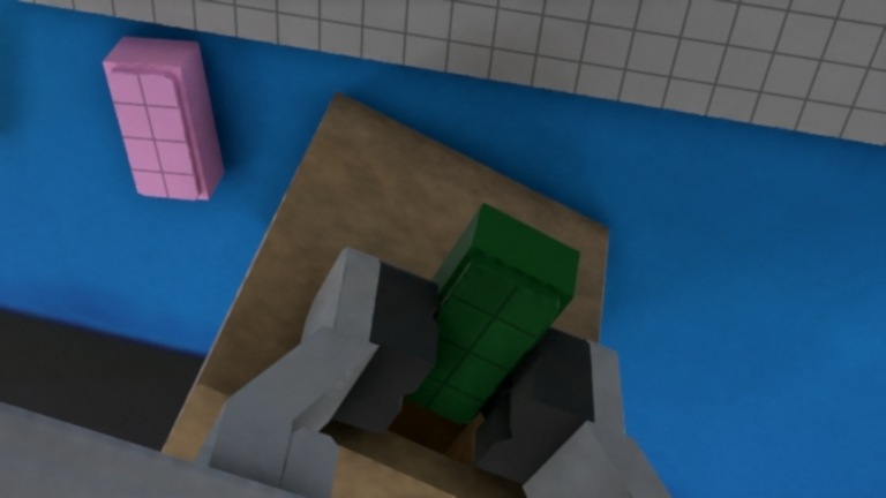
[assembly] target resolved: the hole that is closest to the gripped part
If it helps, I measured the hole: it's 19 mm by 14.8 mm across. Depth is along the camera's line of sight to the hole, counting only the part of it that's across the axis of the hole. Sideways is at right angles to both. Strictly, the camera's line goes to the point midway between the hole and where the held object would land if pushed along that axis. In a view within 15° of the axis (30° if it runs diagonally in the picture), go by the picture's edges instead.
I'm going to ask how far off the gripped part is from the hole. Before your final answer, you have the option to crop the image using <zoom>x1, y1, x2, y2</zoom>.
<zoom>200, 138, 560, 498</zoom>
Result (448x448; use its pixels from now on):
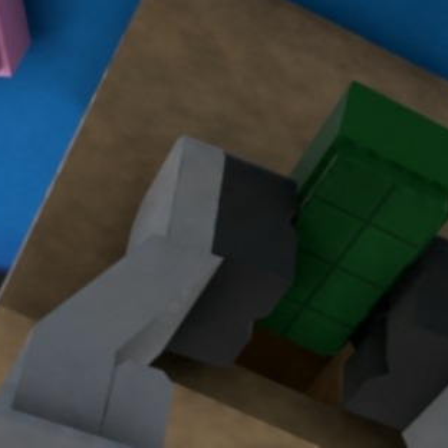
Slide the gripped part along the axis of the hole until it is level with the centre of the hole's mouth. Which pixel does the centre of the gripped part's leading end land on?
(275, 321)
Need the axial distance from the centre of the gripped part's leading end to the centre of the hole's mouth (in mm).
3.0 mm
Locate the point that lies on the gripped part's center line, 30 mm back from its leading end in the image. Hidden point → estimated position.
(400, 153)
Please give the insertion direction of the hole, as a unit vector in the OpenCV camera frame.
[-0.43, 0.63, 0.65]
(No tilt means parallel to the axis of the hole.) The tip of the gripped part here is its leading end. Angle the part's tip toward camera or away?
away
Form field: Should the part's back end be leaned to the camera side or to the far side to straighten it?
The back end should be leaned 2° to the camera side.
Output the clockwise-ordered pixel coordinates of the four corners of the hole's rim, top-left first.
(233, 262), (363, 322), (345, 413), (206, 351)
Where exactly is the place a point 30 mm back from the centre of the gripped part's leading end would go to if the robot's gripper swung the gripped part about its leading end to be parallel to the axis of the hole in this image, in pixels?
(400, 158)
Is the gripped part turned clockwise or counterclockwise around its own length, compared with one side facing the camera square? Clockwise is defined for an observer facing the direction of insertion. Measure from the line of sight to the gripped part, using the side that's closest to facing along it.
Counterclockwise
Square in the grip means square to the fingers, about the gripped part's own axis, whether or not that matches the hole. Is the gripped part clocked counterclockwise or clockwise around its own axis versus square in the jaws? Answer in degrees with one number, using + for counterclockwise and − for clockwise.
-8
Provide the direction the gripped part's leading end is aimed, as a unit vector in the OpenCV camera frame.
[-0.43, 0.65, 0.63]
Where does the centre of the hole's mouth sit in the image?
(288, 336)
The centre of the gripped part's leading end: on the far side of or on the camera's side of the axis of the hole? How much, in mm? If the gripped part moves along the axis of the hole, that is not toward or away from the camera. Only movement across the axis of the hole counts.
Far side, 0.7 mm
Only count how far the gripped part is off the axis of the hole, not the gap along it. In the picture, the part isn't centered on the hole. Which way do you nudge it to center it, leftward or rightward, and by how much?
Rightward, 2.4 mm
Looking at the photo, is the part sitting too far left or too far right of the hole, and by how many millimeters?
Too far left, 2.4 mm
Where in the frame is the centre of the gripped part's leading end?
(285, 308)
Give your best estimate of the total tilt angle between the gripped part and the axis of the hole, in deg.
2°
